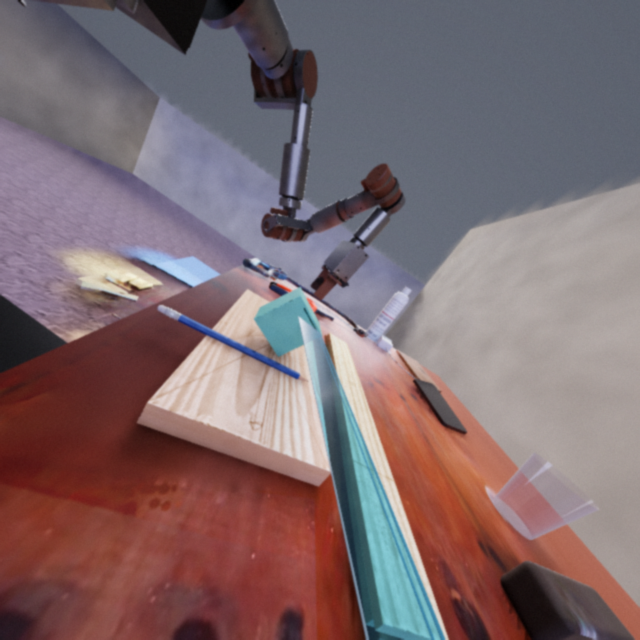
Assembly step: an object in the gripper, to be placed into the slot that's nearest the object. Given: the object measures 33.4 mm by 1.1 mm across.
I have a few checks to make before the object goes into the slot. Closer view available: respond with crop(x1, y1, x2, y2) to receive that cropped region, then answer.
crop(260, 290, 360, 390)
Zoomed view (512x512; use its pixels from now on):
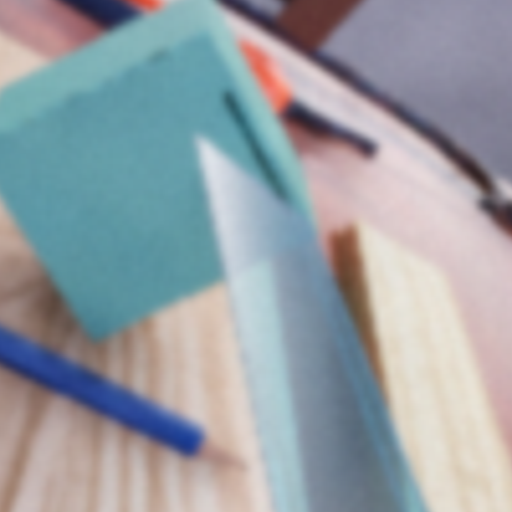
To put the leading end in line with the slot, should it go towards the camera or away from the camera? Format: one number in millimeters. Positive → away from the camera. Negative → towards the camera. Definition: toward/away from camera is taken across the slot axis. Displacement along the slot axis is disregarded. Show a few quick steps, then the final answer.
Leading end at (253, 180), slot at (260, 155)
Gap along the axis ≈ 14.8 mm
Pushed straight in, it lands at (250, 155)
Its miss has a component of 1.3 px towards the camera
Scale that way ≈ 4.04 px/mm
Offset = 1.3 / 4.04 = 0.3 mm
Answer: +0.3
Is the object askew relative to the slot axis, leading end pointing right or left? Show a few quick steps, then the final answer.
Leading end at (253, 180)
50 mm back along its center line: (286, 282)
If it were straight, that would be at (266, 286)
The difference has a component of 19.5 px right
At about 5.61 px/mm, that's 19.5 / 5.61 = 3.5 mm
Its rear end leans asin(3.5 / 50) = 4° that way, so its leading end points left
Answer: Left
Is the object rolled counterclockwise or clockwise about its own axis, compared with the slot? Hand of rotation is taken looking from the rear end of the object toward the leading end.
Counterclockwise
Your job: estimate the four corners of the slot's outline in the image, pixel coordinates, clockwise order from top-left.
(222, 95), (229, 91), (295, 213), (288, 217)
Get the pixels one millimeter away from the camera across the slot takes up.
4.0
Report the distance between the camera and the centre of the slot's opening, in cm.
26.7 cm
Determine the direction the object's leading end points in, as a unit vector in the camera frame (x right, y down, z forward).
[-0.16, -0.34, 0.93]
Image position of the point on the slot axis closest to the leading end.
(263, 180)
